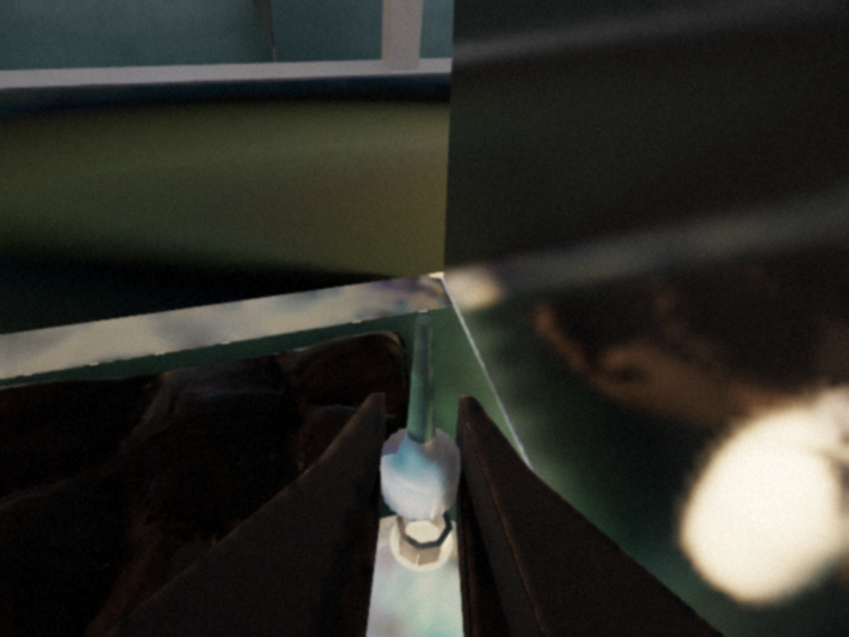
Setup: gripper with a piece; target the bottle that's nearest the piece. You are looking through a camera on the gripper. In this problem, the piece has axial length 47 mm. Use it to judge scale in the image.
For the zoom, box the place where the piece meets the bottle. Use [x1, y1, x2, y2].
[290, 337, 590, 637]
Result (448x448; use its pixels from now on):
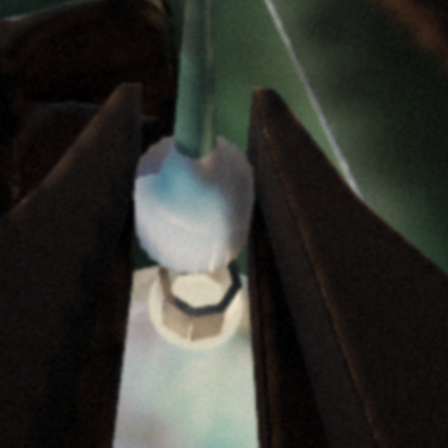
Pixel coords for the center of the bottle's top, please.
[199, 276]
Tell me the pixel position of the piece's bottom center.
[193, 220]
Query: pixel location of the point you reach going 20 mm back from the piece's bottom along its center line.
[194, 133]
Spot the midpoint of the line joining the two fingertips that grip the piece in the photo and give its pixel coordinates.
[195, 119]
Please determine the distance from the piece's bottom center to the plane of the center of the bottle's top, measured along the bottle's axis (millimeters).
12
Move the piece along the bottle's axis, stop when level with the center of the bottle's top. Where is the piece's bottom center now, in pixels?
[187, 265]
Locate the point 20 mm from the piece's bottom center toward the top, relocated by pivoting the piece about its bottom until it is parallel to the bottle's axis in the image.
[205, 132]
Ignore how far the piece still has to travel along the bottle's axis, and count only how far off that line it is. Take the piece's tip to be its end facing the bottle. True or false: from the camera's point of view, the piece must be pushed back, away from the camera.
False
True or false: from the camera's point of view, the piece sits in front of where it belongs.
False
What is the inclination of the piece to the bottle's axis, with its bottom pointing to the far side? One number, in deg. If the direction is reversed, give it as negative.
1
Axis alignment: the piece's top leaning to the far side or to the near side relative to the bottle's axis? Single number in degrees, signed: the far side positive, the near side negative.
-1
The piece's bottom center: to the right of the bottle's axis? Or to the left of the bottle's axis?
left
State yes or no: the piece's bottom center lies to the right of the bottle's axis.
no
